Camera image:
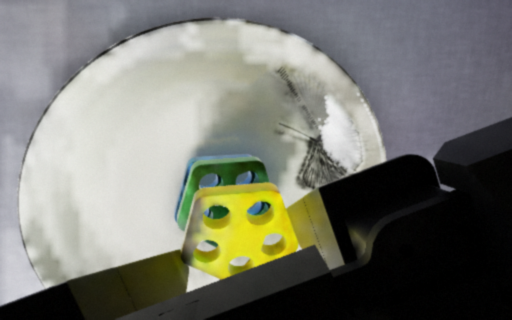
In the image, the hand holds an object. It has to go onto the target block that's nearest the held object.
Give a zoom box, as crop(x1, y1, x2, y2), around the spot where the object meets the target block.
crop(120, 130, 300, 310)
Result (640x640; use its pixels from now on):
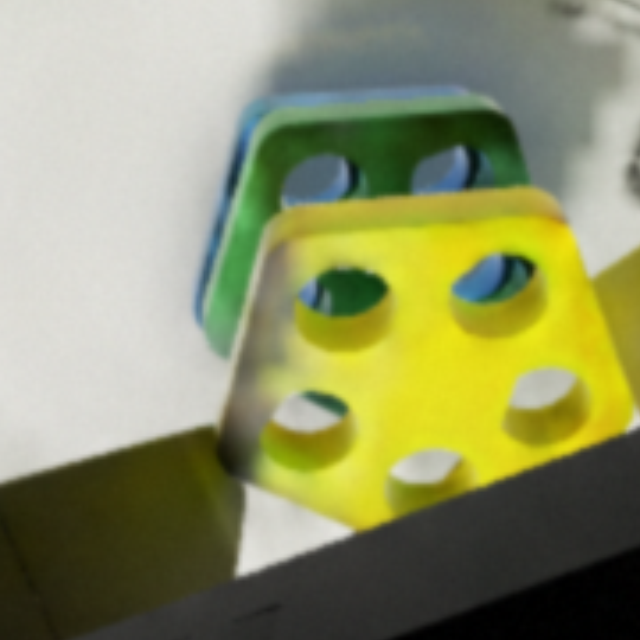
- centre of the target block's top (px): (390, 270)
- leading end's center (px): (421, 351)
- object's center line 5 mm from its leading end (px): (425, 374)
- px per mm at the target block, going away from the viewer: 6.2
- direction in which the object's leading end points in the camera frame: [-0.15, -0.40, 0.90]
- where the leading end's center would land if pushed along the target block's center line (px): (396, 290)
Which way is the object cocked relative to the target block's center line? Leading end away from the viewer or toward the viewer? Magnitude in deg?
4° toward
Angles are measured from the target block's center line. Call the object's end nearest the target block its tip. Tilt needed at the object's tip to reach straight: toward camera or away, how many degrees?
Away, 4°
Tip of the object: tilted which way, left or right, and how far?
7° to the right
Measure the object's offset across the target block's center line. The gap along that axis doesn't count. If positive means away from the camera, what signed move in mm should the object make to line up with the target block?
-3.3 mm
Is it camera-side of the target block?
No.
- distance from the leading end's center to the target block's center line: 0.33 cm
